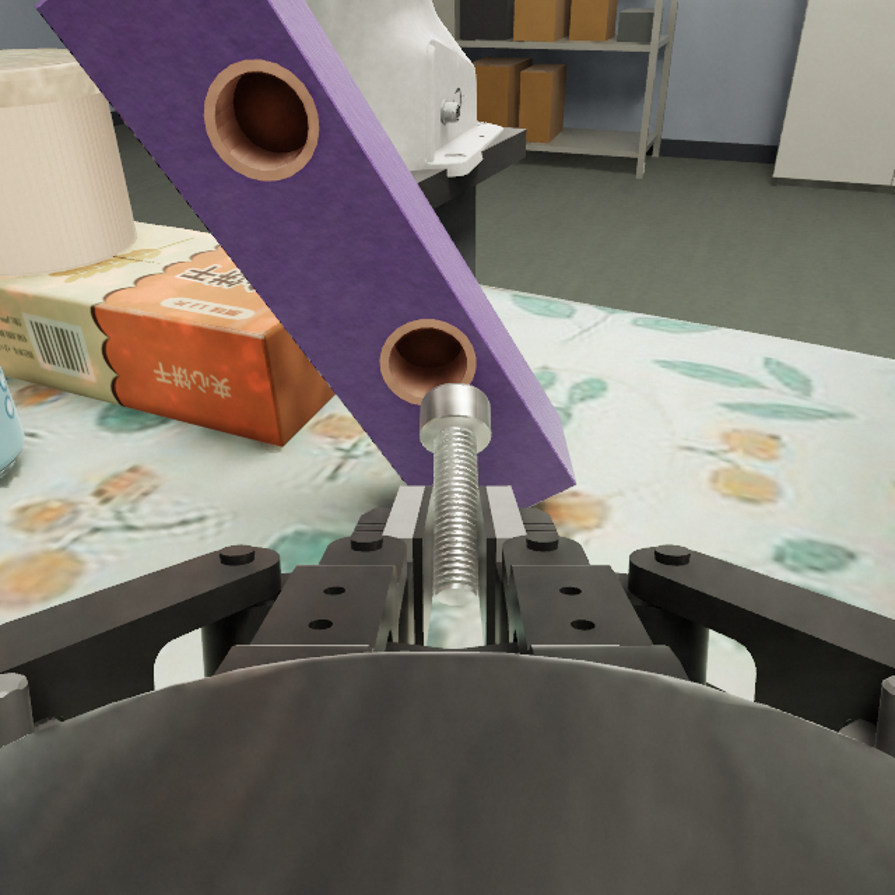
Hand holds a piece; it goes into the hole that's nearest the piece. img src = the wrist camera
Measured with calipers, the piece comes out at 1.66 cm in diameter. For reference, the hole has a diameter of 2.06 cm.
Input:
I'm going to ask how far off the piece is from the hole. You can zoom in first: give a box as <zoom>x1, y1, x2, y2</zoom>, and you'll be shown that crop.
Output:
<zoom>220, 320, 580, 680</zoom>
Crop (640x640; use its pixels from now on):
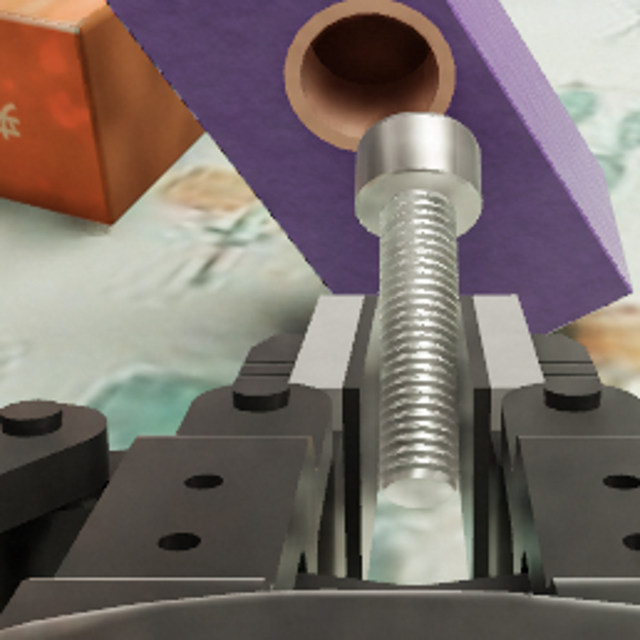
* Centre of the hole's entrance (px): (369, 77)
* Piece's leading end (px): (418, 149)
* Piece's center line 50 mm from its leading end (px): (419, 489)
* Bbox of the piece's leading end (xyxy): [356, 108, 479, 187]
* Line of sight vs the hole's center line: 26.3 deg
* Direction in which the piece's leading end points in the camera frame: [0.00, -0.80, 0.60]
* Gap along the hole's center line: 22.1 mm
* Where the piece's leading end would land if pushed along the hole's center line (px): (416, 76)
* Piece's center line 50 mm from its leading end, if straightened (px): (424, 383)
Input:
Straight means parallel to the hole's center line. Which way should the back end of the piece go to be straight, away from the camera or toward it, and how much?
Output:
Toward the camera, 21.1 degrees.
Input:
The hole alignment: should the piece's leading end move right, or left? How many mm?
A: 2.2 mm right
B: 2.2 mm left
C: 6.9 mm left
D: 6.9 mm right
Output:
C
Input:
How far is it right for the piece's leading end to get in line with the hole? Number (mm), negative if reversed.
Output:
-6.9
